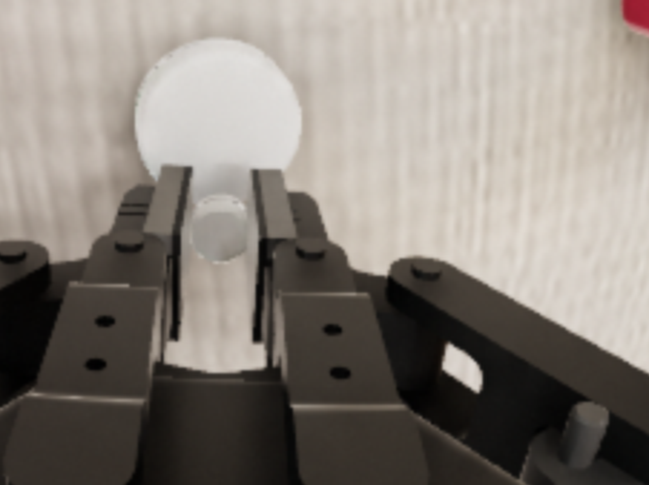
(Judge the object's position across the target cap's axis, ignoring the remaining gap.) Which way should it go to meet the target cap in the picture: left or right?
Right
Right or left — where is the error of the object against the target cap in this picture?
Left
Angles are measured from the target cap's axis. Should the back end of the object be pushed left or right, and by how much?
Right, 6°
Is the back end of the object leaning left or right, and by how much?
Left, 6°
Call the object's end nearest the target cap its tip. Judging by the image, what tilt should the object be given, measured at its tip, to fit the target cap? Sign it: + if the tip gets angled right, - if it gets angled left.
-6°
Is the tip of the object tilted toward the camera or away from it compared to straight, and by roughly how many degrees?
Away from the camera, 13°
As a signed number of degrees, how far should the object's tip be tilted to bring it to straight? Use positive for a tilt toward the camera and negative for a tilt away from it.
+13°
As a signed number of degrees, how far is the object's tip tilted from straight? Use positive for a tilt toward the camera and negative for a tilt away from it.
-13°
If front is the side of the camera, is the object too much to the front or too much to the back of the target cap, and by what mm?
Too much to the back, 18.8 mm.
